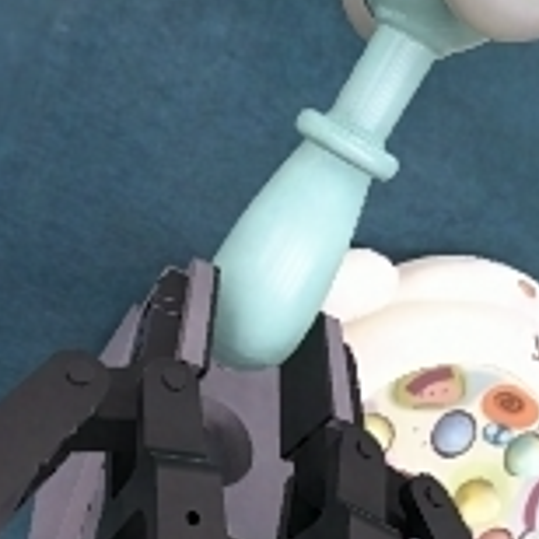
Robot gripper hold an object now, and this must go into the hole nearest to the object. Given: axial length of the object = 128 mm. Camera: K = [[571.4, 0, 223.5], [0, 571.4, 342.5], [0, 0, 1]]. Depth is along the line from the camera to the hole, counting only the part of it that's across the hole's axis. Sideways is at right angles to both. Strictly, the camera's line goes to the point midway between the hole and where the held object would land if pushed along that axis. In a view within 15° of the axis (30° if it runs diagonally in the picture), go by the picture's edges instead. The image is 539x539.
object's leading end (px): (222, 362)
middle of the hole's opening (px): (207, 437)
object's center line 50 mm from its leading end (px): (314, 205)
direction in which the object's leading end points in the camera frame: [-0.47, 0.81, 0.36]
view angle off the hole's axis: 42°
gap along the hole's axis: 34.0 mm
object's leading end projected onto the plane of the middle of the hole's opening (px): (171, 422)
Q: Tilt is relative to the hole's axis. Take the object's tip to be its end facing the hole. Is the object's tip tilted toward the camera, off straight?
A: Yes.
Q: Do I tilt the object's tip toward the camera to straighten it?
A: No.
